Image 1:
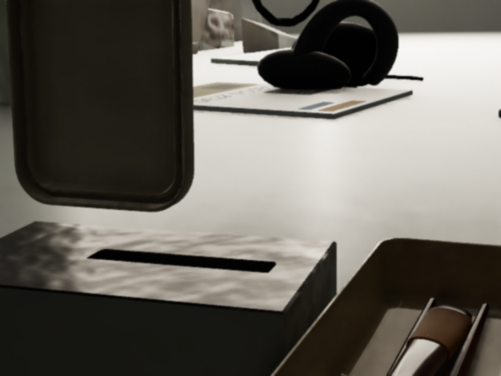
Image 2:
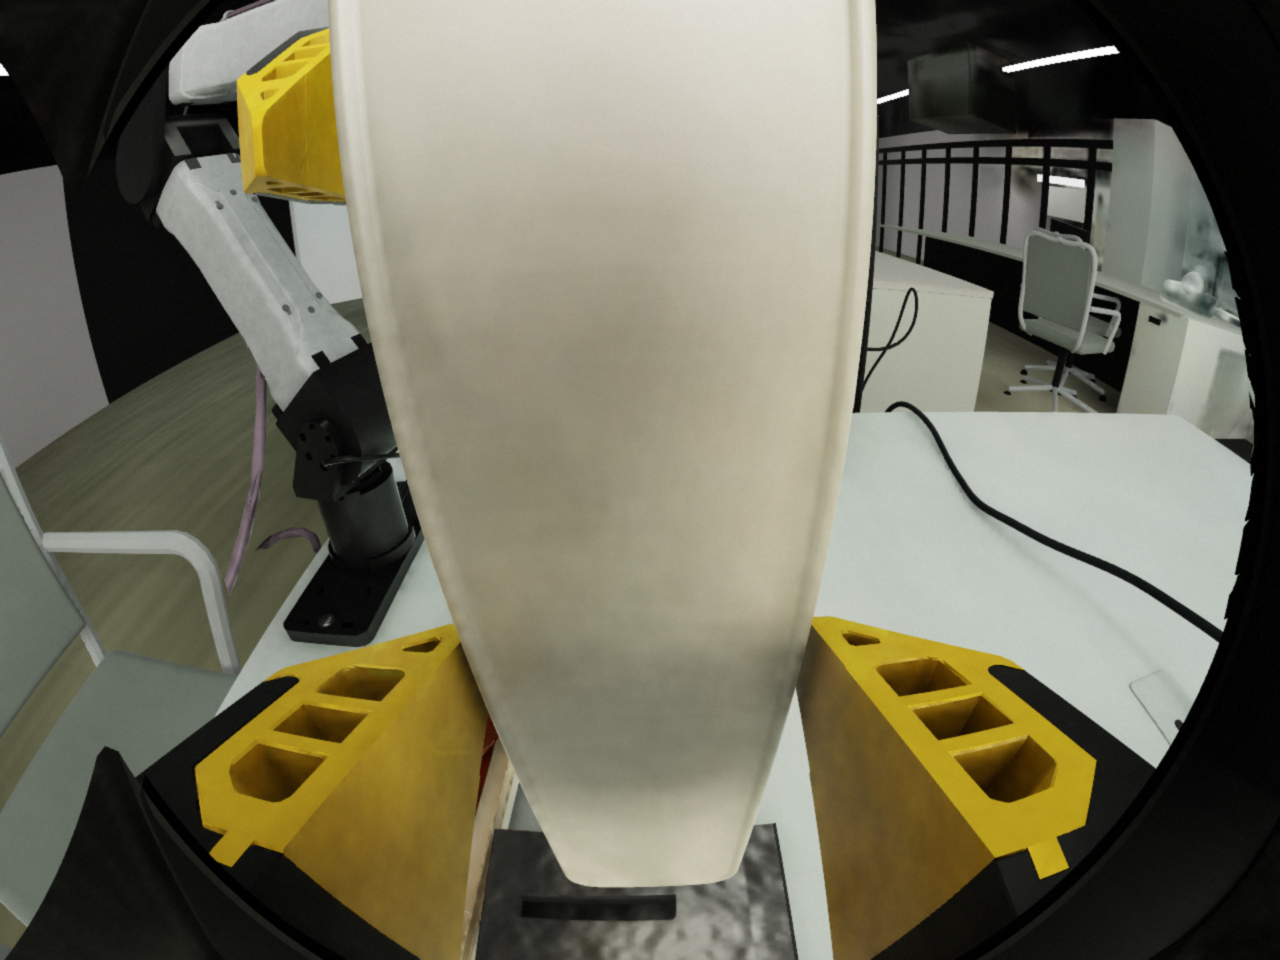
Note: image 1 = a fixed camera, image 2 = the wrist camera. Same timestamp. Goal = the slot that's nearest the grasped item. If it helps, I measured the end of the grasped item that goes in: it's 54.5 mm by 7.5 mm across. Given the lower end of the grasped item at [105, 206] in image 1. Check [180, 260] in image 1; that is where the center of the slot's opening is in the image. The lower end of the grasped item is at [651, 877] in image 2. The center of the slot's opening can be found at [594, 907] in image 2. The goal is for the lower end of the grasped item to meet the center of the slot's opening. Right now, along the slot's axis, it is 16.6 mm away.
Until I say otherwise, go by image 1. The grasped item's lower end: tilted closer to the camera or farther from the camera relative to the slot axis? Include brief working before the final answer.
If it were straight, the grasped item would be seen about 76° from end-on
It's seen about 79° from end-on
Its upper end leans 79 - 76 = 3° farther from the camera, so its lower end points closer to the camera
=> closer

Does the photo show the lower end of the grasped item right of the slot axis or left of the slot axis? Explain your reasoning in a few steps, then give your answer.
Lower end at [105, 206], slot at [180, 260]
Gap along the axis ≈ 16.6 mm
Pushed straight in, it lands at [108, 261]
Its miss has a component of 71.7 px left
Scale that way ≈ 3.42 px/mm
Offset = 71.7 / 3.42 = 21.0 mm
=> left

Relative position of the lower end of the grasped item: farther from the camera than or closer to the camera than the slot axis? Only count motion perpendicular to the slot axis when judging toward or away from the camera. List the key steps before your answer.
Image 1: lower end at [105, 206], slot at [180, 260]
Image 2: lower end at [651, 877], slot at [594, 907]
Let g be the gap along the axis, d the offset away from image 1's camera, and s the offset to the right in image 1
s ≈ -20.9 mm
In image 1 it looks 16.6 mm out along the axis: 0.95 g + 0.31 d + 0.01 s = 16.6
In image 2 it looks 4.2 mm out along the axis: 0.31 g - 0.94 d - 0.1 s = 4.2
Solving: g = 16.6 mm, d = 3.2 mm
=> farther

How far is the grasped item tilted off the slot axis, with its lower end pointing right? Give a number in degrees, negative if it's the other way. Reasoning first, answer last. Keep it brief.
Lower end at [105, 206]
30 mm back along its center line: [101, 103]
If it were straight, that would be at [98, 103]
The difference has a component of 3.1 px right
At about 3.58 px/mm, that's 3.1 / 3.58 = 0.9 mm
Its upper end leans asin(0.9 / 30) = 2° that way, so its lower end points left
=> -2
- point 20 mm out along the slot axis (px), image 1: [177, 194]
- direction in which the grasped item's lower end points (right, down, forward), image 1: [0.00, 0.98, 0.17]
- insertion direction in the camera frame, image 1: [0.02, 0.97, 0.23]
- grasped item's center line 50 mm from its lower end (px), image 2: [647, 824]
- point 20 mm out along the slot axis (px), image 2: [588, 890]
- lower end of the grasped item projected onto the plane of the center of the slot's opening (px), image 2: [652, 892]

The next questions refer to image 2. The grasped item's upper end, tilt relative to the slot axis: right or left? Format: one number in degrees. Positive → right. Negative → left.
-1
